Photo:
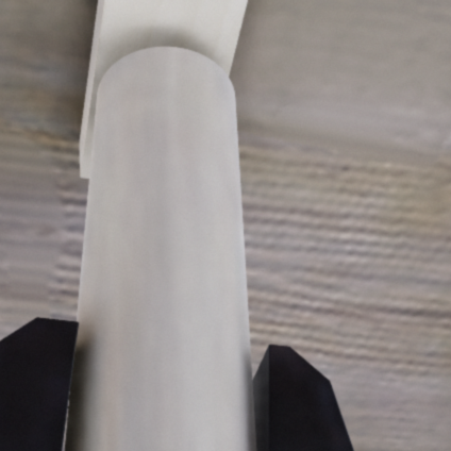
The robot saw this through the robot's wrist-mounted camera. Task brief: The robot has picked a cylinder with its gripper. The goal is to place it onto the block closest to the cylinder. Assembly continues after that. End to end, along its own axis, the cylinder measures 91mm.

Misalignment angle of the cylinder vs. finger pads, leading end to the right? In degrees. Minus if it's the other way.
-1
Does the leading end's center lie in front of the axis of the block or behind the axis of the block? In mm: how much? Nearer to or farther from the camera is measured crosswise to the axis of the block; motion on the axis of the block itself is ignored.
behind, 2.6 mm
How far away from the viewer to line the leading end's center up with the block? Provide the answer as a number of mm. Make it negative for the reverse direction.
-2.6
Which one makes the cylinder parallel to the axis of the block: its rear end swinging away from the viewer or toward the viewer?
toward
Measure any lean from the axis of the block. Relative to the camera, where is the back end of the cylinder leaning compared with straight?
Away from the camera
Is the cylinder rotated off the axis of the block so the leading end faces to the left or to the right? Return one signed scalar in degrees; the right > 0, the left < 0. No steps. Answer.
7
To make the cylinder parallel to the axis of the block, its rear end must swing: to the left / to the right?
right
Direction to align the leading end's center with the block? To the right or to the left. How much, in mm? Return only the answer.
0.0 mm
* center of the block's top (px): (162, 76)
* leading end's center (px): (166, 101)
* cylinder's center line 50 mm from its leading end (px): (162, 288)
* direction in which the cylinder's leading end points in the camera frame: [0.00, -0.76, 0.65]
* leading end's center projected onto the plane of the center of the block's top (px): (163, 86)
